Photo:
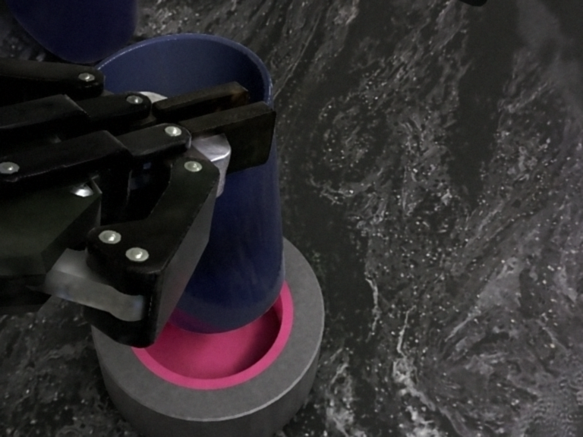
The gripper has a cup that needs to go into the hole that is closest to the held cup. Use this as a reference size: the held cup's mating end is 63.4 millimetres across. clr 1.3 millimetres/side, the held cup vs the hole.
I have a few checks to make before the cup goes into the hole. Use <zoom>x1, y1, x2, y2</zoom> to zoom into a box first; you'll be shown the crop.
<zoom>80, 137, 380, 437</zoom>
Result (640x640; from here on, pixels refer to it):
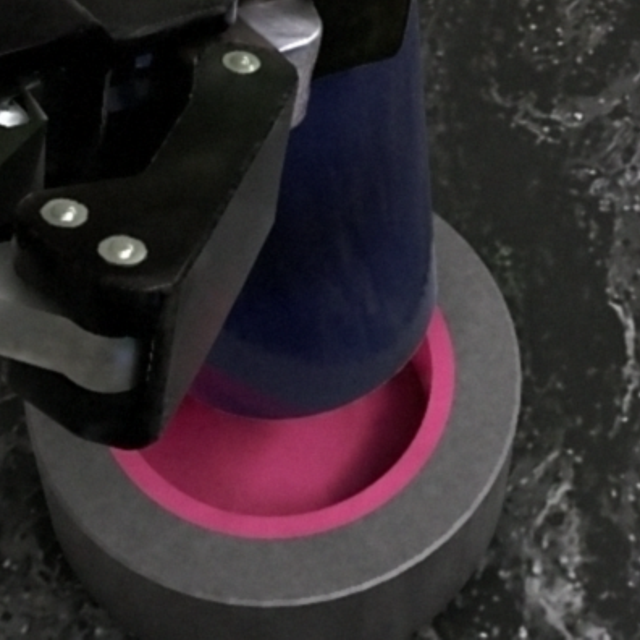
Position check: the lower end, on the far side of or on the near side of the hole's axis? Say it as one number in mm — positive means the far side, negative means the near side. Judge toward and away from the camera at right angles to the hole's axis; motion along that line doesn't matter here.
9
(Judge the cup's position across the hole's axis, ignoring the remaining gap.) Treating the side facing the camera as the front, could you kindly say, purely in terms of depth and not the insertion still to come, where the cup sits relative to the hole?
Behind it
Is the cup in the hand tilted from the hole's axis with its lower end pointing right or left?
right
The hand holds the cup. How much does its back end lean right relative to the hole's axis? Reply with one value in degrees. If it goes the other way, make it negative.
-9
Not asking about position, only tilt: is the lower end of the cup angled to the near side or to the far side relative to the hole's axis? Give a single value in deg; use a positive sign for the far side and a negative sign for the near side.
-11
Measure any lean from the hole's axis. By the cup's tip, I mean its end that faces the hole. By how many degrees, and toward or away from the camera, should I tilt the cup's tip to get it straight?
11 degrees, away from the camera.
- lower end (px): [294, 306]
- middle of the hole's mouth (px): [274, 369]
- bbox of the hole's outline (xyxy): [114, 233, 431, 515]
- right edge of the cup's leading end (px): [437, 287]
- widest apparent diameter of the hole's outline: 318 px
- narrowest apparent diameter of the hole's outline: 282 px
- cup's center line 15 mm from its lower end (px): [282, 260]
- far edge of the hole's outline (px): [270, 232]
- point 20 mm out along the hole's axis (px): [272, 323]
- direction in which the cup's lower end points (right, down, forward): [0.12, 0.67, 0.73]
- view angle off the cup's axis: 40°
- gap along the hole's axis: 10 mm
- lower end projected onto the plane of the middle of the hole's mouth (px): [295, 329]
